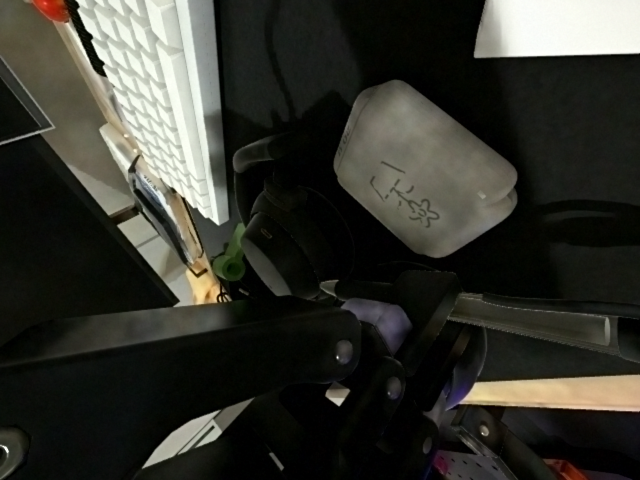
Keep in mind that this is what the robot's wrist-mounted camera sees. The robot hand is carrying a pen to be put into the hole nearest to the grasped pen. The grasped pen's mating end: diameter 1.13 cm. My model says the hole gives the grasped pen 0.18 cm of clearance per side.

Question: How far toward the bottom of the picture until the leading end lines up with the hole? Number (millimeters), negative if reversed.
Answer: 6
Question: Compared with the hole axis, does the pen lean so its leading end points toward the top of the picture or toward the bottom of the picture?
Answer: Down
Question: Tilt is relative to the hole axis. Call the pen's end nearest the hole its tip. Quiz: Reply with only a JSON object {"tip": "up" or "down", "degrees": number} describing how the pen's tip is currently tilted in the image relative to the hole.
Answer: {"tip": "down", "degrees": 3}
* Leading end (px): [322, 285]
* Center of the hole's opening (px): [234, 269]
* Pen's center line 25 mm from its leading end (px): [352, 290]
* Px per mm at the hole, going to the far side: 0.9
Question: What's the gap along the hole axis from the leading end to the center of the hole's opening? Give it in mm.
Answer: Hard to tell at this size: probably 128 to 159 mm. A closer look would settle it.
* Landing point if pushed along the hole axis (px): [235, 263]
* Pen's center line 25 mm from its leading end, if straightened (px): [352, 293]
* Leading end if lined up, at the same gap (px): [320, 296]
